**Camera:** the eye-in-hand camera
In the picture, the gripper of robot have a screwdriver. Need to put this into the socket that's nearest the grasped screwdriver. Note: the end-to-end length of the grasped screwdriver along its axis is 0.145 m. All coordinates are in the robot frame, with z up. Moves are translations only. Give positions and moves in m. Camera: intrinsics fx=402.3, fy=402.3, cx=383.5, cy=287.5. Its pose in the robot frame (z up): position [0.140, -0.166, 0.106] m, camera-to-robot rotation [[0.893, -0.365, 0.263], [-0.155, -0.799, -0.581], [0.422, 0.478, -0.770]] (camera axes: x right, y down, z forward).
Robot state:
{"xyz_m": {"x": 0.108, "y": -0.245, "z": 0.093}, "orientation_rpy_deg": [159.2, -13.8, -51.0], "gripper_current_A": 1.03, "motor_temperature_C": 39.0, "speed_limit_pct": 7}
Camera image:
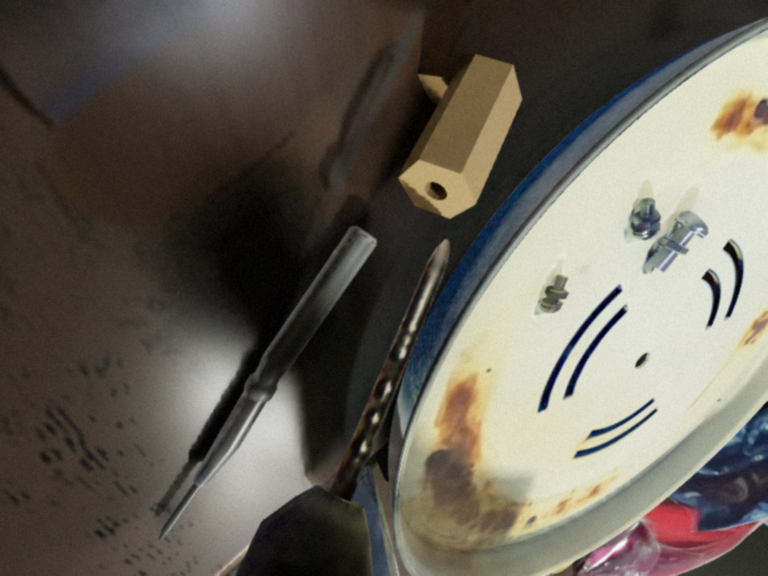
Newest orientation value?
[159.2, -13.8, -51.0]

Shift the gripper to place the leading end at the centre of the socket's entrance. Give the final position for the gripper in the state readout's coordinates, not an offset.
{"x": 0.107, "y": -0.233, "z": 0.092}
